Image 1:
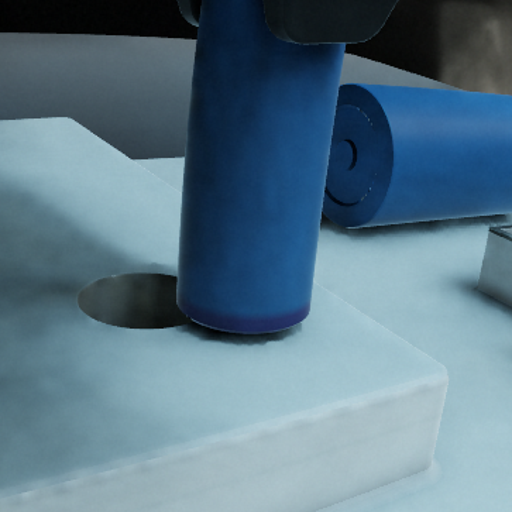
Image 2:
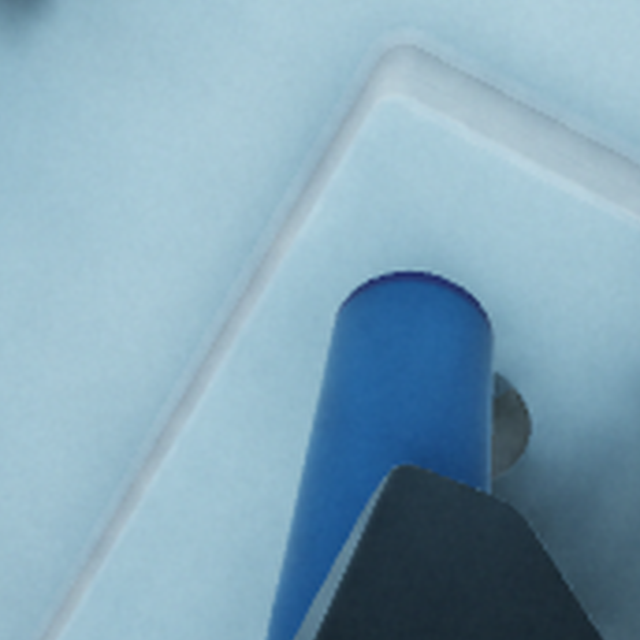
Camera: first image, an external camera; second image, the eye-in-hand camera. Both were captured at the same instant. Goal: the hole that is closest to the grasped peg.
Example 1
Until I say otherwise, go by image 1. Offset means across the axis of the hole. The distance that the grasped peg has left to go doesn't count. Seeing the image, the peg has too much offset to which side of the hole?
The right
